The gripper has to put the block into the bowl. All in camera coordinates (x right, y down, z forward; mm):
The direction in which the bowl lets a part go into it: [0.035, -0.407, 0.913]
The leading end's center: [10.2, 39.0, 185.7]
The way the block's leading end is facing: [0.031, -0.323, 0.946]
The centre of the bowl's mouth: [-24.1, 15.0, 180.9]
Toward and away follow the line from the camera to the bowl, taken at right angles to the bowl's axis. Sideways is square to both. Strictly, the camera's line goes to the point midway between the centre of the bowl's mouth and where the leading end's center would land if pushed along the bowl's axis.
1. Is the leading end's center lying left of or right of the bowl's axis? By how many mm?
37.2 mm right
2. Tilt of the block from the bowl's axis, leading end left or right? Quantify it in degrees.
0 deg
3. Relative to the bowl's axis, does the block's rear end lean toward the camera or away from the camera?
Toward
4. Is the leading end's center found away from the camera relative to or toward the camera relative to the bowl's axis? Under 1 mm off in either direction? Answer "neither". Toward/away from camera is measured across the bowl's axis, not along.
Away
